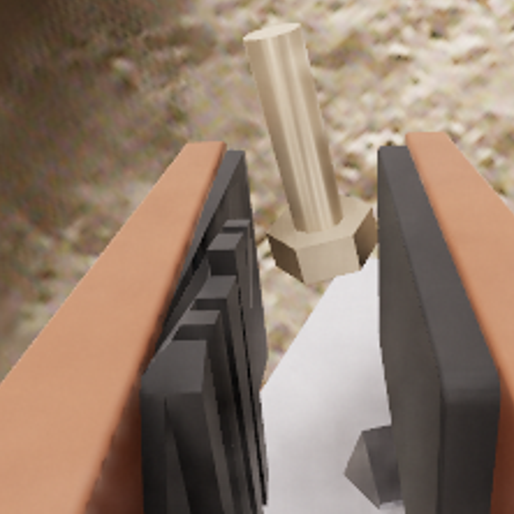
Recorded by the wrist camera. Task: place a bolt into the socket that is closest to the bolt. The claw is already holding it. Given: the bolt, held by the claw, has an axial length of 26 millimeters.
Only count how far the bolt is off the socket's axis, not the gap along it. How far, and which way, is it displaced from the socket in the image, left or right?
3 mm left

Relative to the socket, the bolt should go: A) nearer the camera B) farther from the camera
A

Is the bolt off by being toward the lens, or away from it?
Away from the lens, 3 mm.

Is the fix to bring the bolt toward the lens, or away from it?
Toward the lens, 3 mm.
